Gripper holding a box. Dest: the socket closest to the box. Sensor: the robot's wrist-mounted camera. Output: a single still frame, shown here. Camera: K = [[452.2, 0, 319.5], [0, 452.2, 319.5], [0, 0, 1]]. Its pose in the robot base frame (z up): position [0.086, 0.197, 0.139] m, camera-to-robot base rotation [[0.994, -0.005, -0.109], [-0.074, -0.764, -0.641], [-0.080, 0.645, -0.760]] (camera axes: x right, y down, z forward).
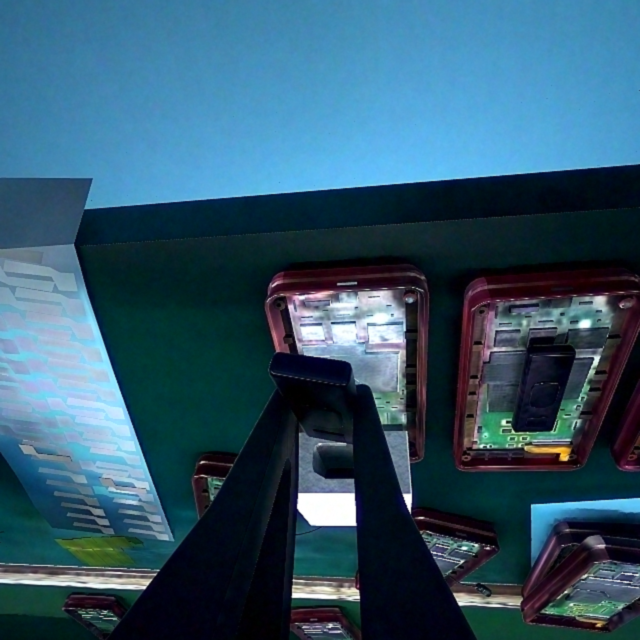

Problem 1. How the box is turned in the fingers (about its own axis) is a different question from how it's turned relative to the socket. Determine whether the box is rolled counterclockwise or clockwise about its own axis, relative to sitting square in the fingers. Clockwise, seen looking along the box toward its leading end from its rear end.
Clockwise

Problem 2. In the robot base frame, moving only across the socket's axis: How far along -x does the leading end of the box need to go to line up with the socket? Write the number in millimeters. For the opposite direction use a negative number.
-0.5

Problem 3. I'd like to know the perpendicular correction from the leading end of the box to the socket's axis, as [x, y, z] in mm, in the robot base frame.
[0.5, 0.0, 0.2]

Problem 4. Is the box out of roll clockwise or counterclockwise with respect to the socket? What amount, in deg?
Clockwise, 11 degrees

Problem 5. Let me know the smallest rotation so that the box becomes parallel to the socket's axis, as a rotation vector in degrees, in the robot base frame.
[-6, -1, 1]

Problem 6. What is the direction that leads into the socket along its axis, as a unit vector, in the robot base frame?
[0.05, -0.96, -0.26]

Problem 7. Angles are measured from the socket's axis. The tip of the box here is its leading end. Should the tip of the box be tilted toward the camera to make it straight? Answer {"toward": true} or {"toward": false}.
{"toward": true}
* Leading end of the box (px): (335, 432)
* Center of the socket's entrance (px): (345, 460)
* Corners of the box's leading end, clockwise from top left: (309, 418), (365, 427), (362, 447), (305, 437)
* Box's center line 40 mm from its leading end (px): (313, 378)
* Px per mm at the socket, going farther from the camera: 3.2
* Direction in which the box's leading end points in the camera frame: [0.14, 0.48, 0.86]
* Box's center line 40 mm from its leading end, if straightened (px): (311, 360)
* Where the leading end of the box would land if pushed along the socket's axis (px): (344, 459)
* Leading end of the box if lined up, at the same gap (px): (336, 433)
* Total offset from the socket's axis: 0.5 mm
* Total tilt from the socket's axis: 6 degrees
